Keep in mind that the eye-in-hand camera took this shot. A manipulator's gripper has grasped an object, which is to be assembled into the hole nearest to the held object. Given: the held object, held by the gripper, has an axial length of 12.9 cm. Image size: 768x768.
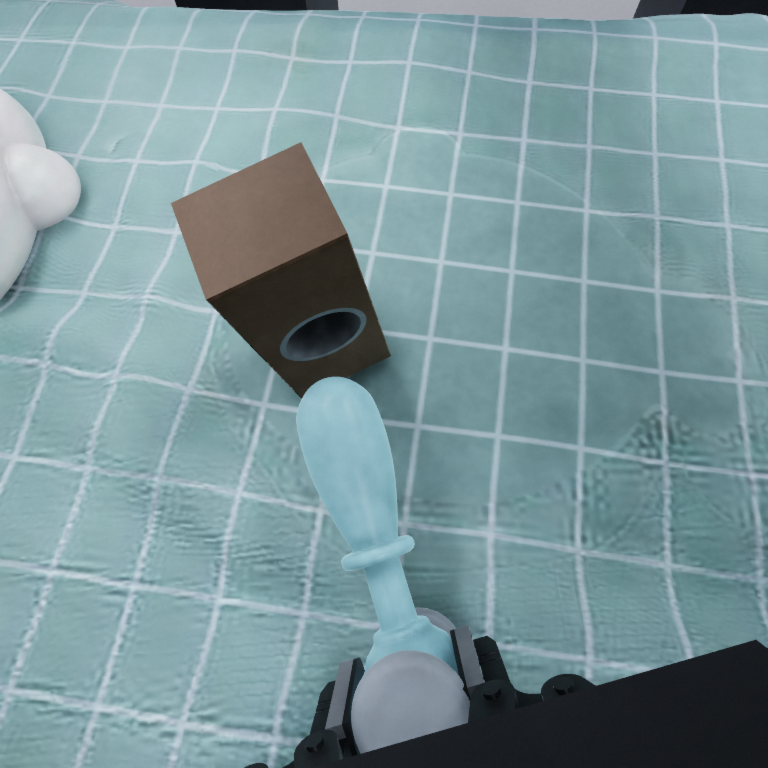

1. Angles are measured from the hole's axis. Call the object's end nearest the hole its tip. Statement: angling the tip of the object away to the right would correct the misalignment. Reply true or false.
false

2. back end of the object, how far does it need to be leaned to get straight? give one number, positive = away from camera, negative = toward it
-8°

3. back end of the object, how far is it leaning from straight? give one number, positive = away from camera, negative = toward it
+8°

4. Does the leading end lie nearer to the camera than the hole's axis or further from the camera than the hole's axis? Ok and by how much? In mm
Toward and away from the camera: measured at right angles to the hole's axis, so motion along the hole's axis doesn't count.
10 mm nearer

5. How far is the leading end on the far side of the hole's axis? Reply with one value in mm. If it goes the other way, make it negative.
-10

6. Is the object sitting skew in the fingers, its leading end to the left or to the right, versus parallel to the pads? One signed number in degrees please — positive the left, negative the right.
+1
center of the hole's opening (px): (324, 335)
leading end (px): (325, 379)
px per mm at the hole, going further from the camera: 1.1
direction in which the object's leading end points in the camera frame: [-0.30, -0.93, 0.22]
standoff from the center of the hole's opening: 23 mm
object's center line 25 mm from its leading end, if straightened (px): (350, 436)
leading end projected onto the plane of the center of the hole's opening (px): (305, 331)
